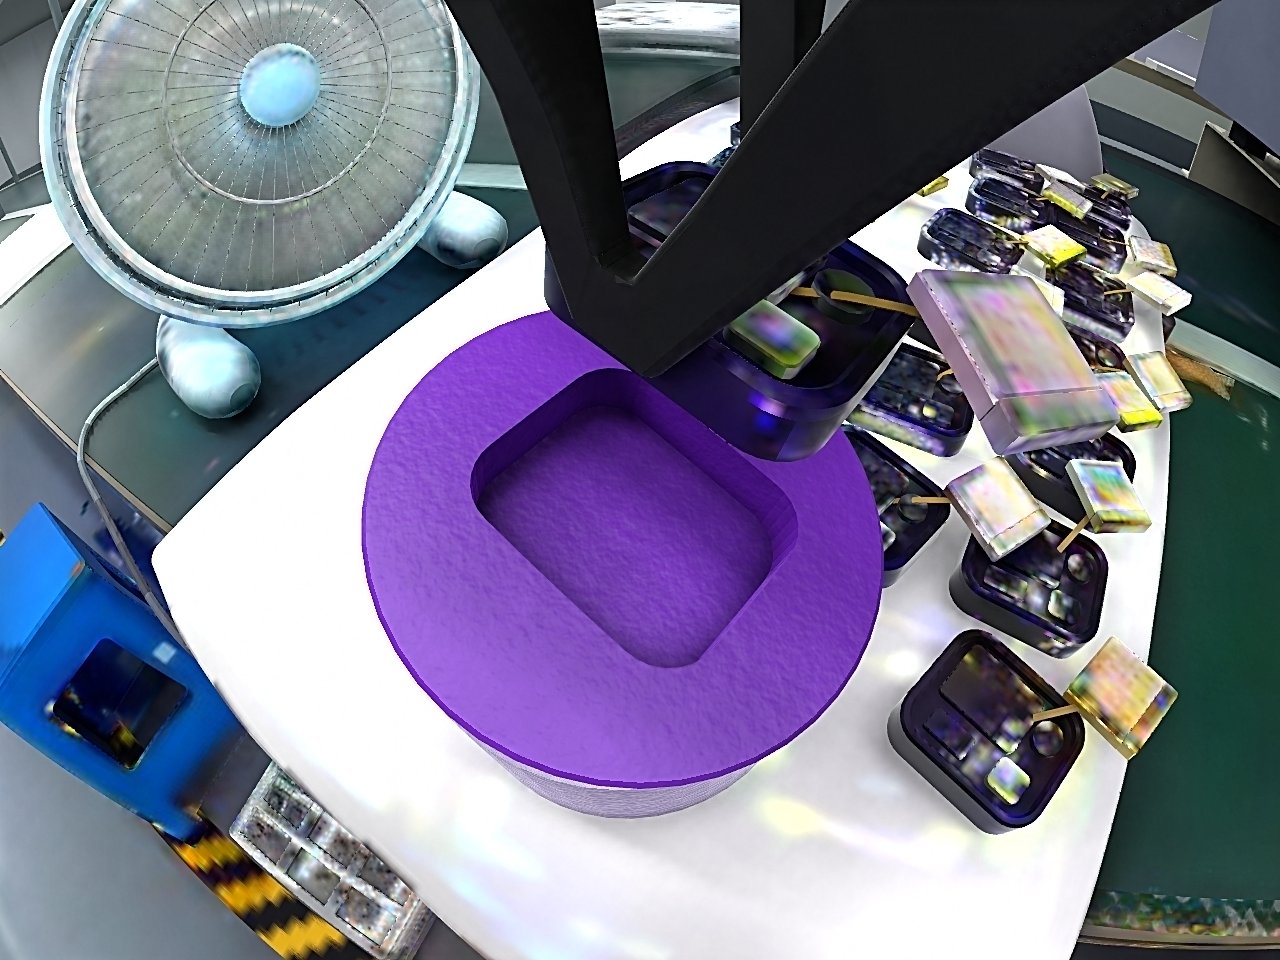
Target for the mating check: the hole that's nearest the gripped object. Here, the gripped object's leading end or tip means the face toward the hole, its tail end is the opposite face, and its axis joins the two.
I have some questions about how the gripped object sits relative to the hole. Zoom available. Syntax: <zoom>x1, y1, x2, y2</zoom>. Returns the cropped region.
<zoom>290, 60, 1030, 800</zoom>
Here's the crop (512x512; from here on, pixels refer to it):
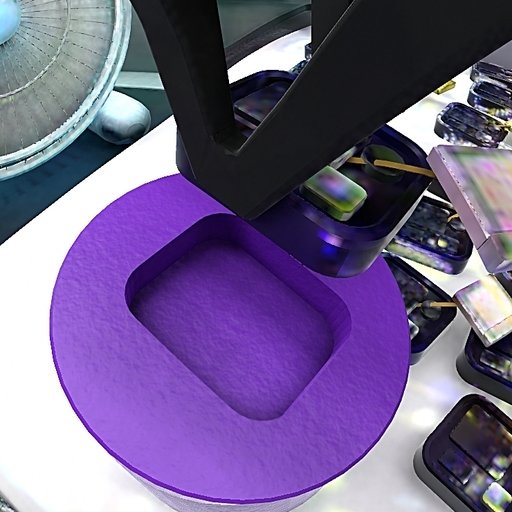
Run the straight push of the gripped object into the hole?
Not yet. Swing the gripped object's tail end 3° right, pivoting on its leading end. Move the gripped object 2 mm left and 20 mm toward the camera. Then push it straight in.
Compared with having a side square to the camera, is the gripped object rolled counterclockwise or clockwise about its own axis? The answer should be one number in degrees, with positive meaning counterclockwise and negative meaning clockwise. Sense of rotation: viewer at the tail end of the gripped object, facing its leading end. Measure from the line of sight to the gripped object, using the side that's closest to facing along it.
-24
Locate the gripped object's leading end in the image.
(299, 178)
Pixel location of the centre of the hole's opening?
(241, 305)
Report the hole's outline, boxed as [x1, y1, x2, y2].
[107, 202, 365, 438]
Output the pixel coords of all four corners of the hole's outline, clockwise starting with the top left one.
(107, 290), (223, 202), (365, 317), (265, 438)
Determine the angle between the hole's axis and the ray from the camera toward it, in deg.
29°
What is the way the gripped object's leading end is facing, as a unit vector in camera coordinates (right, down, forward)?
[-0.14, 0.53, 0.84]
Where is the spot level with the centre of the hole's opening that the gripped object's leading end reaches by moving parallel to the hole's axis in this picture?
(270, 249)
